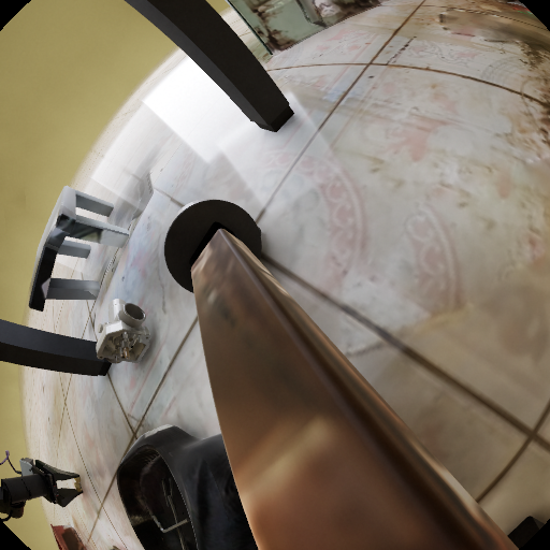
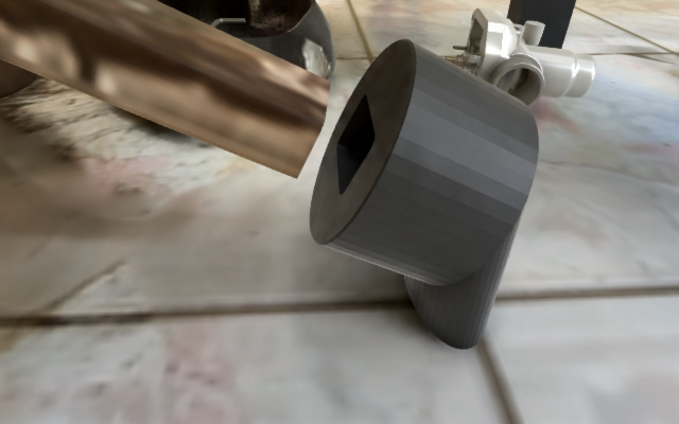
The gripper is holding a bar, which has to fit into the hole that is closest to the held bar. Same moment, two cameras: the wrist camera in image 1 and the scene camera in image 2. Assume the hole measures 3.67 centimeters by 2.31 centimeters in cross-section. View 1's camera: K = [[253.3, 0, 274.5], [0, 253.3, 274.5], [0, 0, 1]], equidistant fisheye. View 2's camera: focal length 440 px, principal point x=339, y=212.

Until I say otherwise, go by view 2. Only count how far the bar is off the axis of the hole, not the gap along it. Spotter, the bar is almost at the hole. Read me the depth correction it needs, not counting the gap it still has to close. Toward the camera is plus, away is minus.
+2.0 mm
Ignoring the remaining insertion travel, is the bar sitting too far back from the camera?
Yes.
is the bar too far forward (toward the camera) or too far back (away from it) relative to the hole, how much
too far back, 2.0 mm
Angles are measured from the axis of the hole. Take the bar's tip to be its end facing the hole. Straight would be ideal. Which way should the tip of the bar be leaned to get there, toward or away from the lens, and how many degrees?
Away from the lens, 4°
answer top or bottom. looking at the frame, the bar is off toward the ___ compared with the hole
bottom
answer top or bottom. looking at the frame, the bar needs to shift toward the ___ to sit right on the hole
top
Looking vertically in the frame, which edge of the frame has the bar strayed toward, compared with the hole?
The bottom edge
